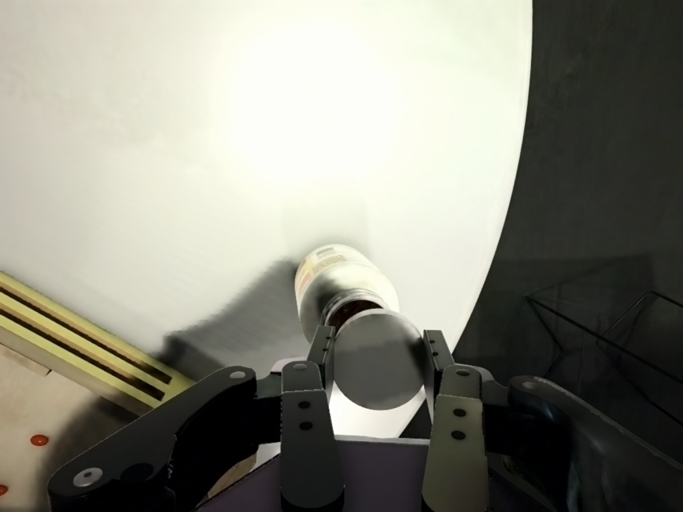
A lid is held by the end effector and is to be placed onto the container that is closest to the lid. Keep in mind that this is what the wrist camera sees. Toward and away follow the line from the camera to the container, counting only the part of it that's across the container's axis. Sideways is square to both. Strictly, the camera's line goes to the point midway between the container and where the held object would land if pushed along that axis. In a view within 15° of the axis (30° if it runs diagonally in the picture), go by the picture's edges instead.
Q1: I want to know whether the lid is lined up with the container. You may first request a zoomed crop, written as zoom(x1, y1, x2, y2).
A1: zoom(300, 270, 480, 450)
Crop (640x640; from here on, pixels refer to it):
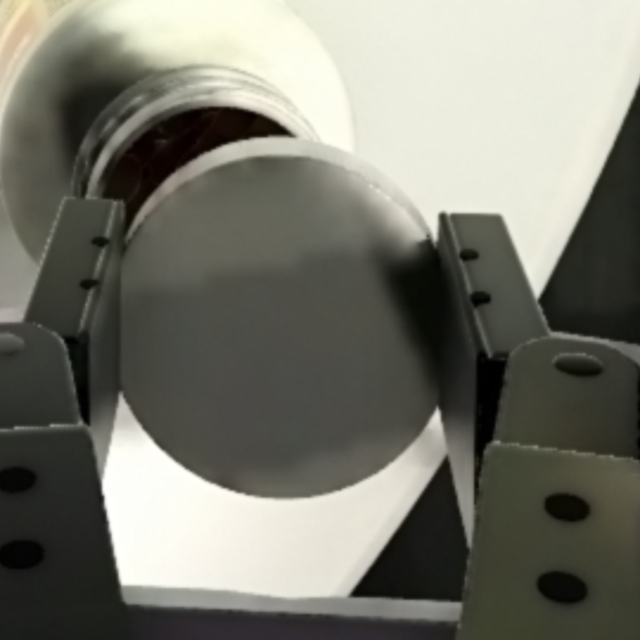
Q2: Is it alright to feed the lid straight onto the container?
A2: No. Tilt the lid's tail end 7.2° right and 14.5° away from the camera, pivoting on its leading end. Shift the lid 2.0 mm left and 1.1 mm toward the camera. Then push it straight on.
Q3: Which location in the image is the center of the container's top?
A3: (214, 215)
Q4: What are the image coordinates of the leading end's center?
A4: (279, 302)
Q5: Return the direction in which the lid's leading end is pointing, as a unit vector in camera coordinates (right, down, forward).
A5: [0.08, -0.04, 1.00]
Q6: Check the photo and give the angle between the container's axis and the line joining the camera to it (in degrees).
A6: 23.9°
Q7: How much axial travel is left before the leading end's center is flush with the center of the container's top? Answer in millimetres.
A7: 28.9 mm
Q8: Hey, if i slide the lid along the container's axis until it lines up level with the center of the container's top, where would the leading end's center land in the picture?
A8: (229, 214)
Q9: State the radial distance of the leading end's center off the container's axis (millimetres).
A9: 2.2 mm
